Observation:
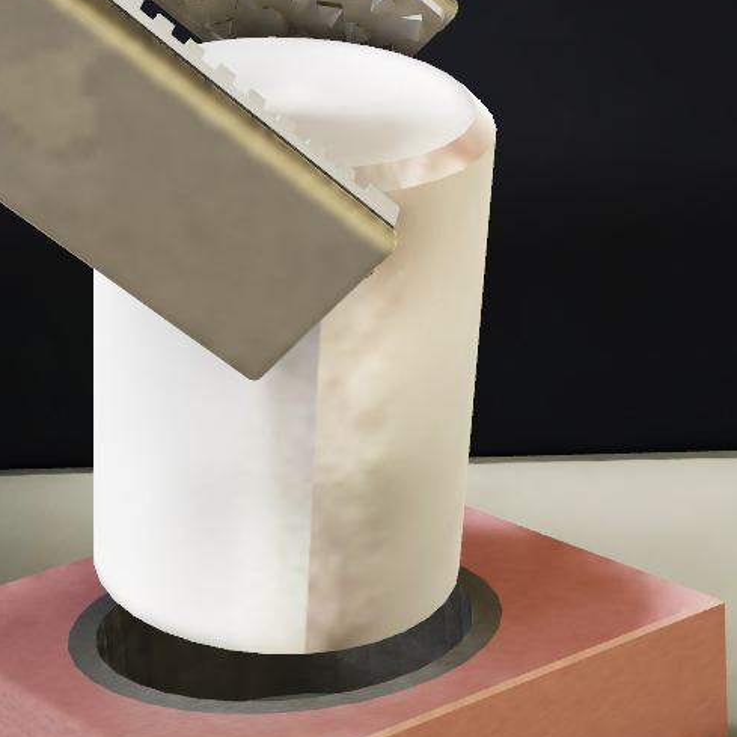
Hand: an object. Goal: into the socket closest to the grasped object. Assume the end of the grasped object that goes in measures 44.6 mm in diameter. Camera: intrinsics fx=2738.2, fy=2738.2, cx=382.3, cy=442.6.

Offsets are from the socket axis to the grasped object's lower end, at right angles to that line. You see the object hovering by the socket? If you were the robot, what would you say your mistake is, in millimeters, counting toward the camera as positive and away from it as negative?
-1 mm
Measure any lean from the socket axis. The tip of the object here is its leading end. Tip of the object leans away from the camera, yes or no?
Yes
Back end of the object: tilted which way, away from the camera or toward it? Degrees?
Toward the camera, 9°
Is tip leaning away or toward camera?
away
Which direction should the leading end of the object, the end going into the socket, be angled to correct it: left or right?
right
